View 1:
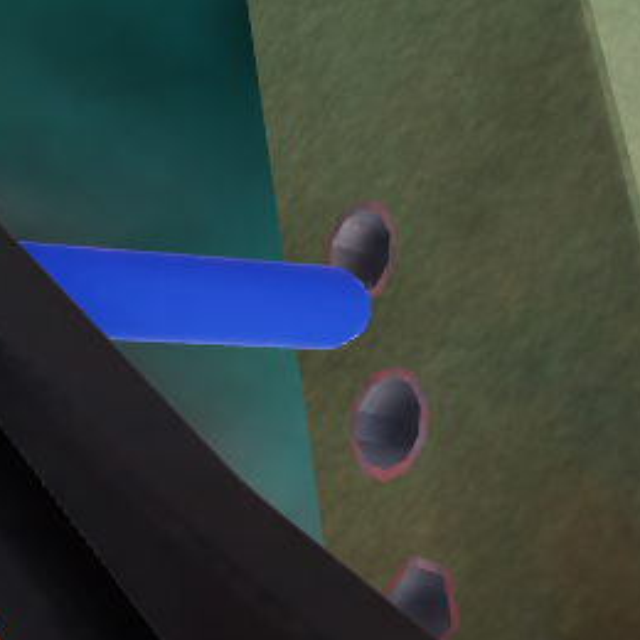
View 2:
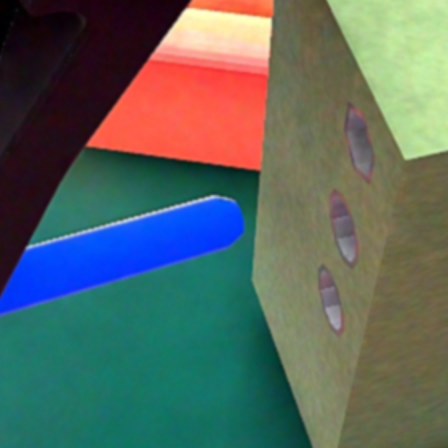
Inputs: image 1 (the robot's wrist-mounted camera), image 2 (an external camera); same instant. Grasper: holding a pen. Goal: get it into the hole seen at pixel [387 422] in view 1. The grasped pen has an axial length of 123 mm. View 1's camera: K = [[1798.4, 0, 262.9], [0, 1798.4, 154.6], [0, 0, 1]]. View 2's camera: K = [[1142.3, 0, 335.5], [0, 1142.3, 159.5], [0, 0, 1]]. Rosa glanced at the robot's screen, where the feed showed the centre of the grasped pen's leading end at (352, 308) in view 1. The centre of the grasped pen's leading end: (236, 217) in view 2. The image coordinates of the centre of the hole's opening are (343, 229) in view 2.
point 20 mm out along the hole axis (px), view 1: (233, 391)
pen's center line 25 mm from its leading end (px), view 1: (122, 294)
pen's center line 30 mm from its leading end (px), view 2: (34, 275)
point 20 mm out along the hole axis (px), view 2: (205, 262)
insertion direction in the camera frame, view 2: [0.94, -0.21, 0.28]
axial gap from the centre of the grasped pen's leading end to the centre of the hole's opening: 1.25 cm
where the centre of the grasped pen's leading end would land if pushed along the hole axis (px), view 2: (316, 198)
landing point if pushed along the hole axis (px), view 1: (446, 332)
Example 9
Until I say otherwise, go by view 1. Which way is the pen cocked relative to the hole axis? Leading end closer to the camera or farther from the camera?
closer
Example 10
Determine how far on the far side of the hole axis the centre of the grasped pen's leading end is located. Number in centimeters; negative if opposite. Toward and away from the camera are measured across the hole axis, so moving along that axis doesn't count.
-0.56
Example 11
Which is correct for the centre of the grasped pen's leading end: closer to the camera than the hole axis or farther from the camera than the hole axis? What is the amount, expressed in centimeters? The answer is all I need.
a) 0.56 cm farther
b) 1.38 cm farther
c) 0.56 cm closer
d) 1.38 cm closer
c
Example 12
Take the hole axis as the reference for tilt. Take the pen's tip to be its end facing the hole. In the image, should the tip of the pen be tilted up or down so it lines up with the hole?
down
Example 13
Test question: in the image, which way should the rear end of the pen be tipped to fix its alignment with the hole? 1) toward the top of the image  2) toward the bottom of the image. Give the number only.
1
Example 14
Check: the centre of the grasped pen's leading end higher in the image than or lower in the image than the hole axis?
higher
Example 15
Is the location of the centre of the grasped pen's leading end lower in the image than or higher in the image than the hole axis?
higher
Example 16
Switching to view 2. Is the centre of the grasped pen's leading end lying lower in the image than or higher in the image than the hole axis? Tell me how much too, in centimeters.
higher, 0.52 cm
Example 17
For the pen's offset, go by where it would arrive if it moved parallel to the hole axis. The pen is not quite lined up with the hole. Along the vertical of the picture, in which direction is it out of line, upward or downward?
Upward
